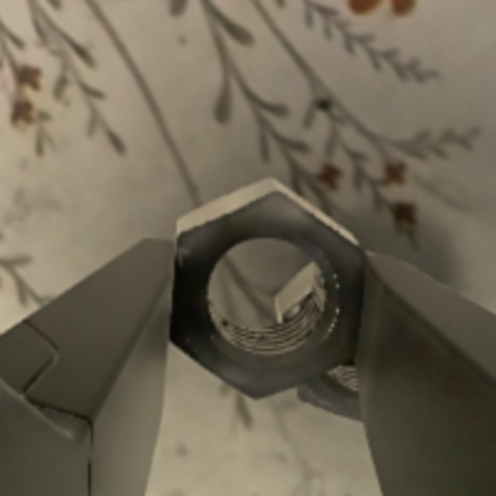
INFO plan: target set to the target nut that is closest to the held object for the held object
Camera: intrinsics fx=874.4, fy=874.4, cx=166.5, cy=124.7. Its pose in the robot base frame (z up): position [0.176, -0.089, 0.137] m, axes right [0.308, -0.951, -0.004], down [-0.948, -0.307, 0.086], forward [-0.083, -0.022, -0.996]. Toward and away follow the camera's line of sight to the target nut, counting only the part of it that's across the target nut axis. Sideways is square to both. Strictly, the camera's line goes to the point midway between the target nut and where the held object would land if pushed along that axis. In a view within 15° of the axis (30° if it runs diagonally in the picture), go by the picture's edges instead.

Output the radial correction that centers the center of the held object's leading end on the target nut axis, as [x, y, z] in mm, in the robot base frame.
[-7.5, -20.3, 0.0]
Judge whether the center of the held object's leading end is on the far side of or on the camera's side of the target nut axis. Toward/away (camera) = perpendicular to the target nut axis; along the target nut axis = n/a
camera's side
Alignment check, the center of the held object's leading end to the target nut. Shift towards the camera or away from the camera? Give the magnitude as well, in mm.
20 mm away
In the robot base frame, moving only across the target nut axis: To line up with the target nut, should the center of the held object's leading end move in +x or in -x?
-x
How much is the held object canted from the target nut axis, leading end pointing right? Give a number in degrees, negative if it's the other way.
1
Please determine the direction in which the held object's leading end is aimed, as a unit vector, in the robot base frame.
[0.02, -0.01, -1.00]
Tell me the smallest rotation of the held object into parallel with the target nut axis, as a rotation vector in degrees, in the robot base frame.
[1, 1, 0]
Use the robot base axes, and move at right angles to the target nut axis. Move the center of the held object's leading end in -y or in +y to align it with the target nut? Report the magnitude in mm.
20 mm -y
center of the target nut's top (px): (367, 345)
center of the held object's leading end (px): (259, 272)
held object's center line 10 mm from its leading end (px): (266, 294)
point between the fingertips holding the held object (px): (254, 287)
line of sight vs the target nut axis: 23°
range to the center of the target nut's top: 13.5 cm
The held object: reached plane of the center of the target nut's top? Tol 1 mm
no
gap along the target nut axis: 10 mm
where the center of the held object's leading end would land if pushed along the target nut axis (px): (252, 254)
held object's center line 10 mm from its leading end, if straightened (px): (267, 293)
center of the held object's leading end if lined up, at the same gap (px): (384, 370)
